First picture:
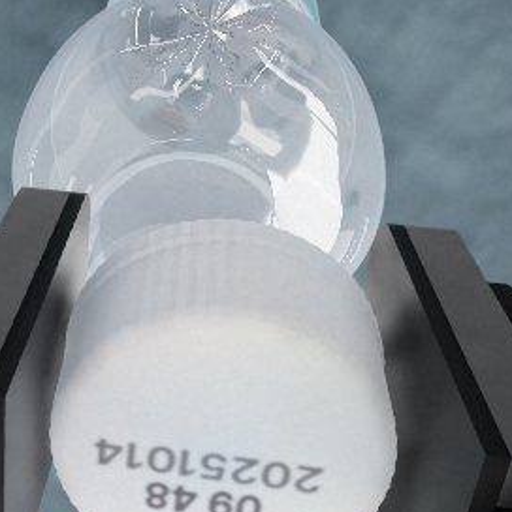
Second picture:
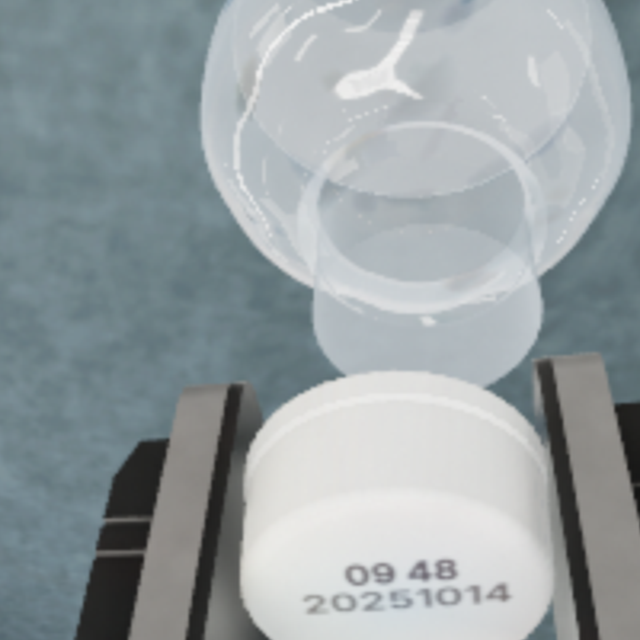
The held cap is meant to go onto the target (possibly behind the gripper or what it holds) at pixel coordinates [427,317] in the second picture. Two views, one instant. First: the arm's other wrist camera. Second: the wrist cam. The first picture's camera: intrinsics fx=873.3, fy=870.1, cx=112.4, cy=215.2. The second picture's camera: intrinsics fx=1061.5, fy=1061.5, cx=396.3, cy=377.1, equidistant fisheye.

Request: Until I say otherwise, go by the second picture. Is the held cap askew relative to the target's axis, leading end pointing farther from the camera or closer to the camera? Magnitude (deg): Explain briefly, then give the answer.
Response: If it were straight, the held cap would be seen about 49° from end-on
It's seen about 48° from end-on
Its tail end leans 49 - 48 = 1° closer to the camera, so its leading end points farther from the camera
Answer: farther, 1 degree
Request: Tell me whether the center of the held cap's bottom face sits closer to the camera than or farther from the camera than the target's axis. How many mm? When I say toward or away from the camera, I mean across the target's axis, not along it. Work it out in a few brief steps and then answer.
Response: The second picture: leading end at (396, 482), target at (427, 317)
The first picture: leading end at (220, 356), target at (180, 316)
Let g be the gap along the axis, d the offset away from the second picture's camera, and s the offset to the right in the second picture
s ≈ -3.8 mm
In the second picture it looks 16.3 mm out along the axis: 0.65 g + 0.76 d + 0.02 s = 16.3
In the first picture it looks 3.4 mm out along the axis: 0.52 g - 0.85 d - 0.06 s = 3.4
Solving: g = 17.2 mm, d = 6.8 mm
Answer: farther, 6.8 mm
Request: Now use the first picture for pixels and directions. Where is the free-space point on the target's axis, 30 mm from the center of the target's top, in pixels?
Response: (161, 491)
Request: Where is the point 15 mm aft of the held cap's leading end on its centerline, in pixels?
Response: (218, 461)
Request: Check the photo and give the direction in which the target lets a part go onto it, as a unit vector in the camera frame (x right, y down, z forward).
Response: [0.12, -0.41, 0.90]
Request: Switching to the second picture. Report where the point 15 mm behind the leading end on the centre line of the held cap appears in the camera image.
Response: (397, 603)
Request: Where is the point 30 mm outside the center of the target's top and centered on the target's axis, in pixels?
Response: (439, 540)
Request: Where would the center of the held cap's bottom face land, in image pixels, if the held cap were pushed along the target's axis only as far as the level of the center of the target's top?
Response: (394, 364)
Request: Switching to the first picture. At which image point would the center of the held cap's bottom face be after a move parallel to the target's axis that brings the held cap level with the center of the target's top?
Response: (222, 273)
